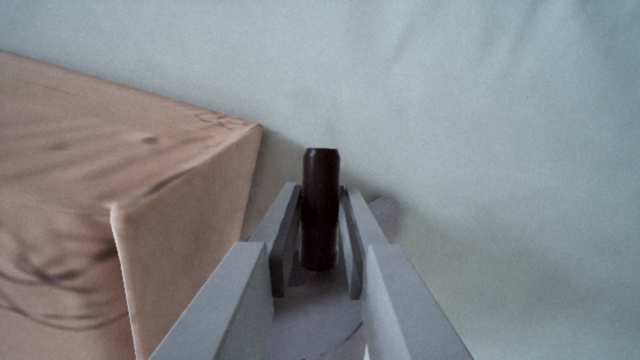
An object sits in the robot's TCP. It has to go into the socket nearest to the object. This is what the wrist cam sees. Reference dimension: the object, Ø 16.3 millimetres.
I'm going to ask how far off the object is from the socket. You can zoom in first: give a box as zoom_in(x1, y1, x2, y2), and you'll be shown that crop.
zoom_in(210, 110, 440, 340)
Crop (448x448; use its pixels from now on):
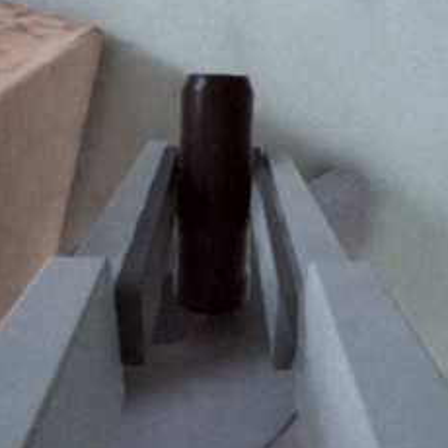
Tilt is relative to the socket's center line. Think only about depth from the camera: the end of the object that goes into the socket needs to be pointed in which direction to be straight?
Away from the camera
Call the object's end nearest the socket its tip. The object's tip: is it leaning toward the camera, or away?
toward
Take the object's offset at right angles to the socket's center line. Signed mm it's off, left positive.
-10.2 mm
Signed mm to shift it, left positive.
10.2 mm
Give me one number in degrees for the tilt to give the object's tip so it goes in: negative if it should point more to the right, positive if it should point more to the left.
-2°
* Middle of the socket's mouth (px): (165, 305)
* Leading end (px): (211, 291)
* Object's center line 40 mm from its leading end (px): (216, 109)
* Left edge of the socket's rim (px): (120, 307)
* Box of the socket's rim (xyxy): [119, 273, 210, 344]
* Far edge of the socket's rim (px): (167, 273)
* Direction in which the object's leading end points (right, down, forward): [-0.03, 0.98, 0.18]
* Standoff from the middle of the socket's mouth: 3.9 mm
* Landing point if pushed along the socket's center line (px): (211, 304)
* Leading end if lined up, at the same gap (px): (164, 291)
